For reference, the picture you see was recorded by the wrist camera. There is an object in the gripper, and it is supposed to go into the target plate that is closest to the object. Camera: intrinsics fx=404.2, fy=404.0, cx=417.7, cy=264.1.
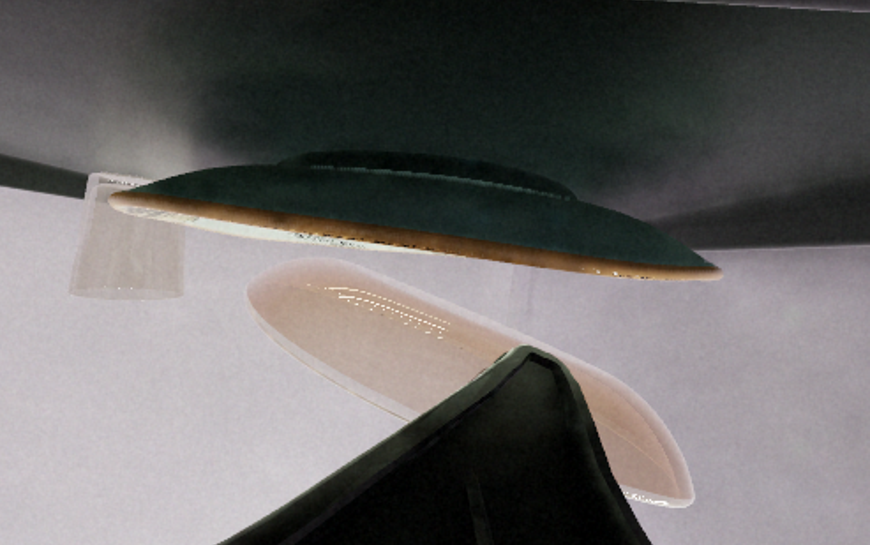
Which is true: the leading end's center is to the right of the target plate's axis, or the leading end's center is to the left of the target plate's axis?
Right
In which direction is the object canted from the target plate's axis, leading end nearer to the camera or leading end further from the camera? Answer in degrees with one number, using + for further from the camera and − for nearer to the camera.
4
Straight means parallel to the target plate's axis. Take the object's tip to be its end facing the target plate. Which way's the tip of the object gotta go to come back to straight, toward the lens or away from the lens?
Toward
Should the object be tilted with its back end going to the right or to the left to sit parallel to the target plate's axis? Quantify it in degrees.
17 degrees right
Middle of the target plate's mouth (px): (408, 243)
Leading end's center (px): (465, 311)
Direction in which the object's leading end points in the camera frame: [0.39, -0.92, 0.03]
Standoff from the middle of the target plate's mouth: 23 mm
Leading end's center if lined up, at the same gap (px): (403, 298)
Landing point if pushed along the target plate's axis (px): (471, 248)
